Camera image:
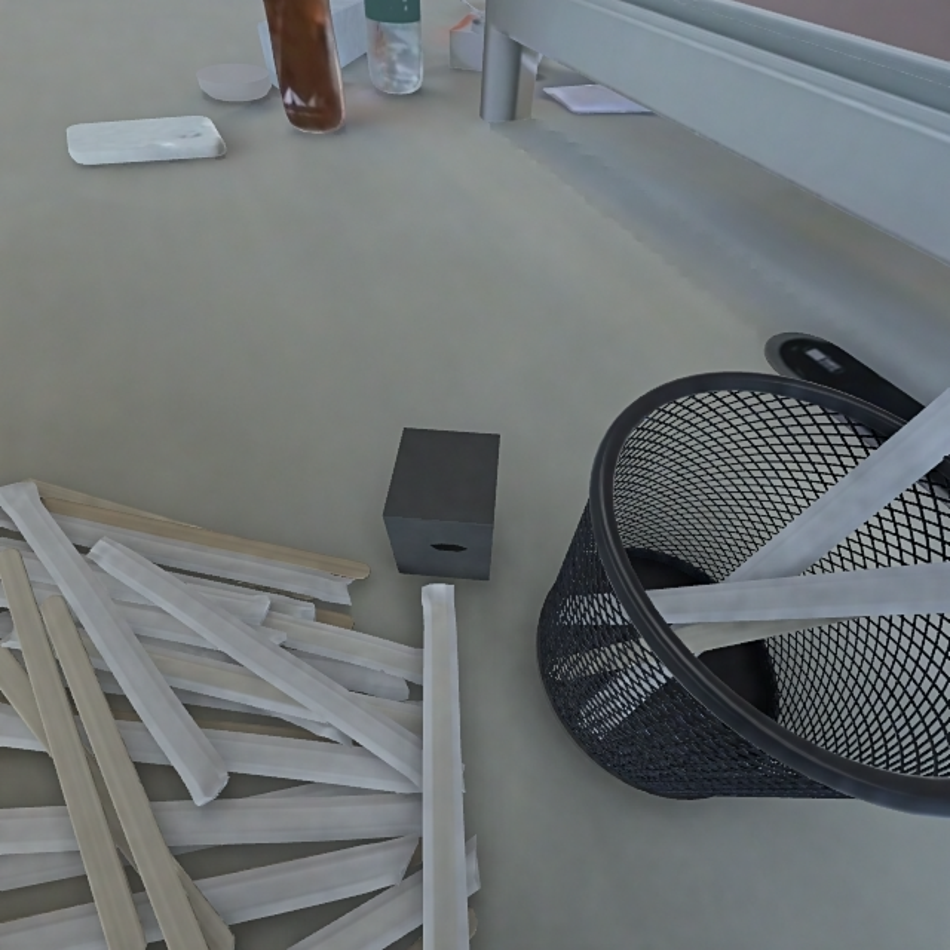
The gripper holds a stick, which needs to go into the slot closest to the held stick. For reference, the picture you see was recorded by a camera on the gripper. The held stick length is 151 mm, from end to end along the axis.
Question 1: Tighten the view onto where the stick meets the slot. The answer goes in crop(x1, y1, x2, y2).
crop(330, 520, 560, 750)
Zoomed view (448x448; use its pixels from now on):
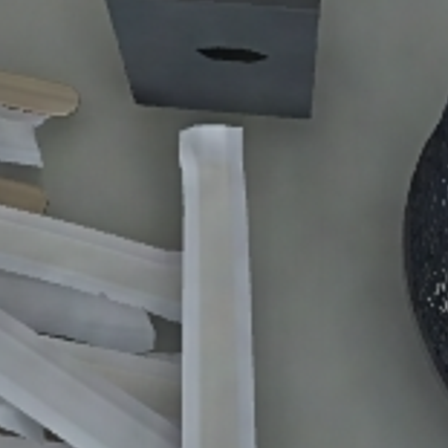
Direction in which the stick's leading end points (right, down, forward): [-0.06, -0.81, 0.59]
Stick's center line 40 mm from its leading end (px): (215, 390)
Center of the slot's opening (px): (231, 54)
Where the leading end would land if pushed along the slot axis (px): (222, 52)
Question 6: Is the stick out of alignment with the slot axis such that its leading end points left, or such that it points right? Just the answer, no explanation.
Left
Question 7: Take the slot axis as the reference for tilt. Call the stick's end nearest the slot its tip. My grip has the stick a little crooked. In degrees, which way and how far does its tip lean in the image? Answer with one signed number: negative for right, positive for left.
9°
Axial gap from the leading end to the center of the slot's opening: 14.2 mm
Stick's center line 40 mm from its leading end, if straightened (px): (174, 389)
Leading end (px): (211, 126)
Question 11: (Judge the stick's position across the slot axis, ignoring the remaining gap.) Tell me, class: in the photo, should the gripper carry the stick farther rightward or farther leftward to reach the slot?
It should carry it farther rightward.
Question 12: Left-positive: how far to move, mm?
-1.7 mm
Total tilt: 9°
